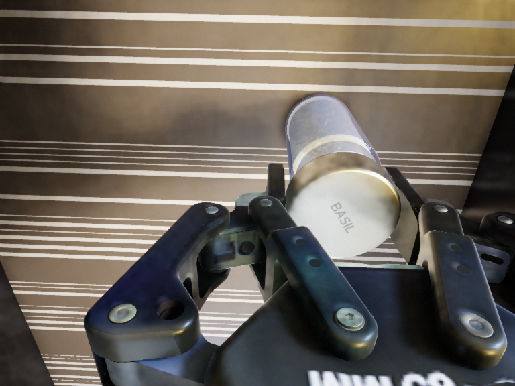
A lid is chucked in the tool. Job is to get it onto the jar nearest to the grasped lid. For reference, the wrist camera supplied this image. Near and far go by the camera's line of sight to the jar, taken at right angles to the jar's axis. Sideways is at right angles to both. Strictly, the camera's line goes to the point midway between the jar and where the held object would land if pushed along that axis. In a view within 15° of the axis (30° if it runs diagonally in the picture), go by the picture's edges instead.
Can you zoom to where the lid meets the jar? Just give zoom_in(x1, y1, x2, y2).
zoom_in(250, 100, 430, 280)
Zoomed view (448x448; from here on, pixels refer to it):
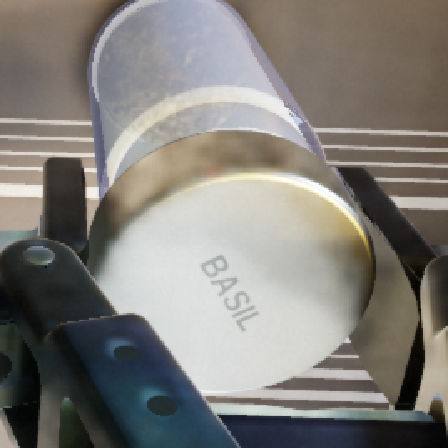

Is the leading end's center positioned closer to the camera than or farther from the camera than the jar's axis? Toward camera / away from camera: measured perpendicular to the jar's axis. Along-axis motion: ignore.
Closer

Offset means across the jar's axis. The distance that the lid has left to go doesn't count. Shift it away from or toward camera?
Away

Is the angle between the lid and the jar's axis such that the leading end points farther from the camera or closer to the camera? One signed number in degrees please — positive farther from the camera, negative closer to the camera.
-3.8
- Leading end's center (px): [218, 244]
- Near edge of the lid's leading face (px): [182, 135]
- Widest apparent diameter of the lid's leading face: 268 px
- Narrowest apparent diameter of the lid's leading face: 212 px
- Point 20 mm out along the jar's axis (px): [232, 251]
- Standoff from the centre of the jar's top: 2.13 cm
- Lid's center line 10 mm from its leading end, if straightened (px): [228, 276]
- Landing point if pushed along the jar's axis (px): [200, 188]
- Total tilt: 3.9°
